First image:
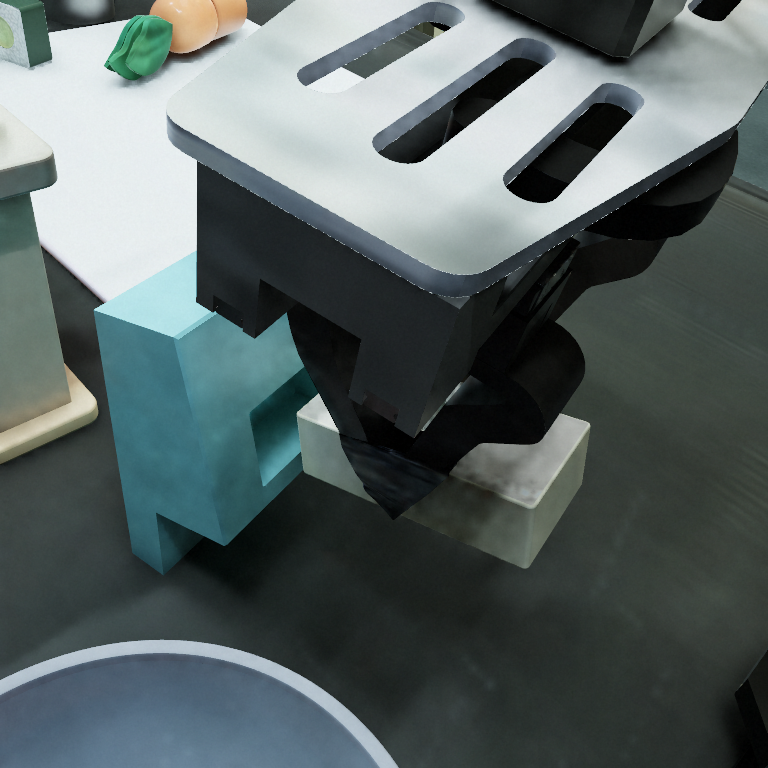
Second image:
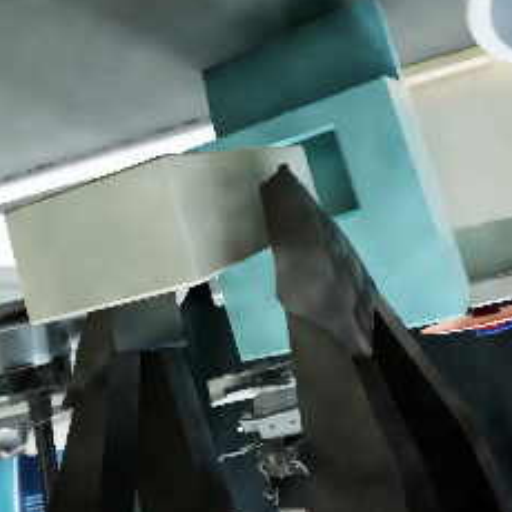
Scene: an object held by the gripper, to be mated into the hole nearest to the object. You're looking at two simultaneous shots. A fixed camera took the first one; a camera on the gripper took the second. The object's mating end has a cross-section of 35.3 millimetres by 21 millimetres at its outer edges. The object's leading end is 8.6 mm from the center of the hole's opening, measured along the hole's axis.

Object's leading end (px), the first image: [334, 410]
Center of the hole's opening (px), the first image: [301, 411]
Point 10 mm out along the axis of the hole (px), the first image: [329, 421]
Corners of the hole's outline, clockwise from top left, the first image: [248, 413], [337, 338], [345, 409], [263, 487]
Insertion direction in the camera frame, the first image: [-0.85, -0.27, 0.46]
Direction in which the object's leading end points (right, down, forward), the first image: [-0.84, -0.29, 0.46]
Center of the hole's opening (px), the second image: [282, 188]
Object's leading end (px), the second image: [258, 198]
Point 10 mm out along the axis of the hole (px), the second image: [269, 192]
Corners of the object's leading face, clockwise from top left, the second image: [196, 179], [303, 144], [325, 218], [215, 248]
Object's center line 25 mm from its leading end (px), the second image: [216, 209]
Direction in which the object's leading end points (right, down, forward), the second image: [0.36, -0.03, 0.93]
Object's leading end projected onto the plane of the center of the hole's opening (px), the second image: [269, 194]
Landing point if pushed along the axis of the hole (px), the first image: [310, 401]
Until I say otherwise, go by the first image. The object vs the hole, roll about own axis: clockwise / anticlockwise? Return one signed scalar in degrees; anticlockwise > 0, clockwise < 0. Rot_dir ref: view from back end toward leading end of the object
-1
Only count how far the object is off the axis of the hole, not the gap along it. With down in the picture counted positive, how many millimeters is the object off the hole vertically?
-3 mm
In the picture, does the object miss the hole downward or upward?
It misses upward in the picture.
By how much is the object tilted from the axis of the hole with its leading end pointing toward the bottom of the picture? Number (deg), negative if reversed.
-1
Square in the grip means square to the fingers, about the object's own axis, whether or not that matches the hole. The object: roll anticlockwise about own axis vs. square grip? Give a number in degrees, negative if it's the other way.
-6
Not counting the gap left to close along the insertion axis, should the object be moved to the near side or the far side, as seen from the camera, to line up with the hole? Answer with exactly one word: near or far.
near
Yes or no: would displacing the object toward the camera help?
Yes
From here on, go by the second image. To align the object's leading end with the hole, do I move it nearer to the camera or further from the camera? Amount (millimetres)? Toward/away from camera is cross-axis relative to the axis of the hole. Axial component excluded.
5 mm nearer
